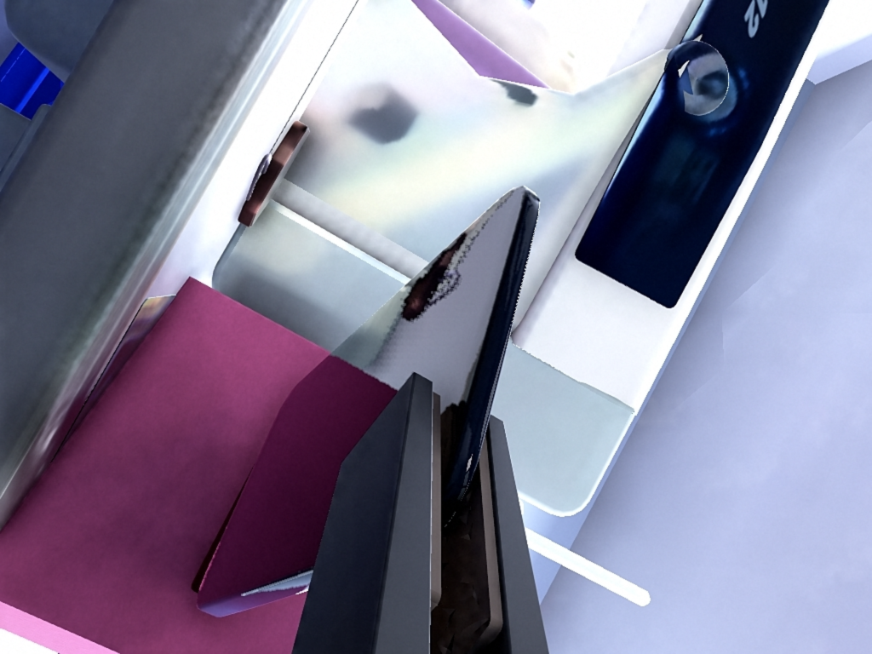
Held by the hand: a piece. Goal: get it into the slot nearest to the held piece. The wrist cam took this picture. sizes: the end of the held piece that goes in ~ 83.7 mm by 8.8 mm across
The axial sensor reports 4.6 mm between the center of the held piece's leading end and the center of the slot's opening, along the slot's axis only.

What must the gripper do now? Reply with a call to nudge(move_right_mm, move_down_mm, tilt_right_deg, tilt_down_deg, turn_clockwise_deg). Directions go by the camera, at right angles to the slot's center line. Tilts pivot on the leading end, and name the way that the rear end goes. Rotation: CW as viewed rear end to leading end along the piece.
nudge(3.3, -7.2, -5, -6, 4)
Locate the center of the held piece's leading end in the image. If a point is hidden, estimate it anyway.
(252, 496)
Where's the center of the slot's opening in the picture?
(261, 483)
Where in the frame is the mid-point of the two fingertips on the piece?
(420, 446)
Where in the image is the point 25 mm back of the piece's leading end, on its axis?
(275, 480)
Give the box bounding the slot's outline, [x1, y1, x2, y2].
[188, 385, 319, 602]
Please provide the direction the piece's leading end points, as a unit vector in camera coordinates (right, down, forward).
[-0.50, 0.40, 0.77]
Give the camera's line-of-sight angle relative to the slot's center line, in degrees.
23
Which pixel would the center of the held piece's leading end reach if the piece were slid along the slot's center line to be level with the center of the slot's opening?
(249, 500)
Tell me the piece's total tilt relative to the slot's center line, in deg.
7
